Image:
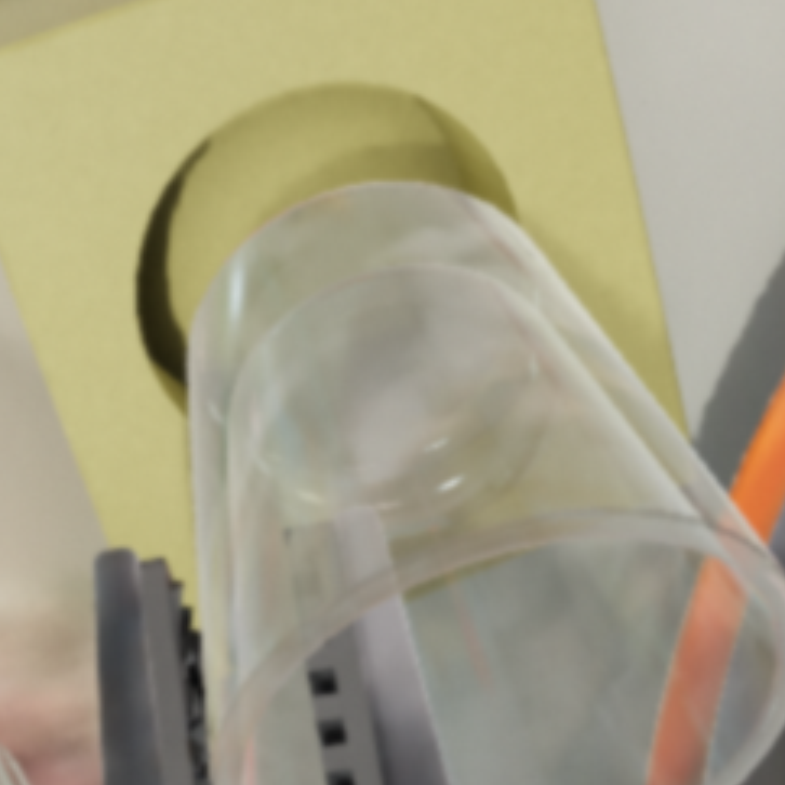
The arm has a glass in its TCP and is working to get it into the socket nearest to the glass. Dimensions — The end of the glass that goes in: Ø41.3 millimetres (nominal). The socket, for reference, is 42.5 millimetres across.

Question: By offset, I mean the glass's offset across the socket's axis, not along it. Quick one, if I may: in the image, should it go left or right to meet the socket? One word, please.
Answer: left
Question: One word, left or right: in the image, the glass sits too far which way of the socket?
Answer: right
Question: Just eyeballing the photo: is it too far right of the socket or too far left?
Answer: It's too far right.
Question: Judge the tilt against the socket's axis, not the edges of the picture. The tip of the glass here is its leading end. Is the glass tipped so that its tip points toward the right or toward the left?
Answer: Its tip points toward the right.
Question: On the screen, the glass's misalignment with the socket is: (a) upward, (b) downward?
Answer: (b) downward
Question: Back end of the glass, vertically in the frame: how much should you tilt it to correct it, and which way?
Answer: 18°, up
